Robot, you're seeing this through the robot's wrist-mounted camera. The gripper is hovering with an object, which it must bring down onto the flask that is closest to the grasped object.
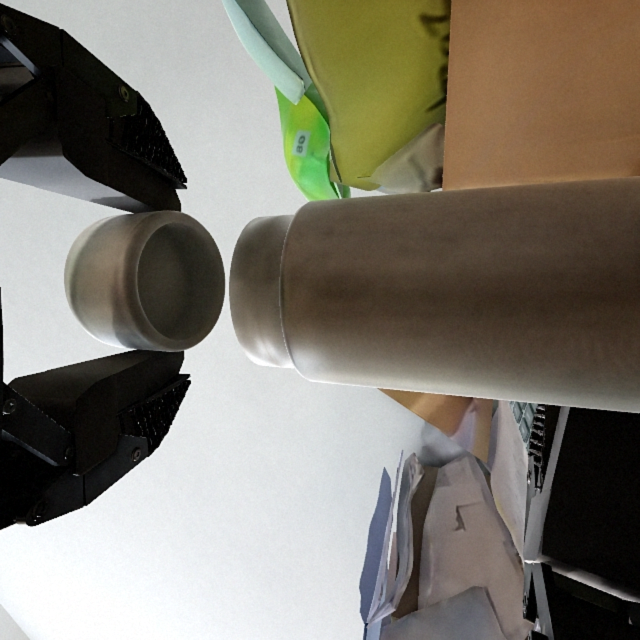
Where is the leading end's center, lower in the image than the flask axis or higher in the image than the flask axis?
Higher
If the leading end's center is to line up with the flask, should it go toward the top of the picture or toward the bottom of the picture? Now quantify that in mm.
4.1 mm down
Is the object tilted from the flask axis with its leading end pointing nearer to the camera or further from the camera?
Nearer
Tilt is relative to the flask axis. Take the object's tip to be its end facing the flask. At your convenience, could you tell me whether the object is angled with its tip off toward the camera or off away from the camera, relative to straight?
Toward
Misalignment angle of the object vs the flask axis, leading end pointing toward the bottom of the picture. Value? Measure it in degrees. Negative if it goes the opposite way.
1
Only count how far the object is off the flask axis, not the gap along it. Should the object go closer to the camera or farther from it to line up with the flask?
Closer
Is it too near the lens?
No
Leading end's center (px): (185,282)
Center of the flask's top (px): (268,292)
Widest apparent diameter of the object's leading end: 140 px
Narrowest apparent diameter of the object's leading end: 99 px
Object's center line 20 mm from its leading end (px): (151,282)
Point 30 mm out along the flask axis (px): (200,292)
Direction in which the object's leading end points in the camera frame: [0.94, 0.04, -0.35]
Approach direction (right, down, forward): [0.95, 0.03, -0.32]
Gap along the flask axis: 47.2 mm
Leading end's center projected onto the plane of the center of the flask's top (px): (282,281)
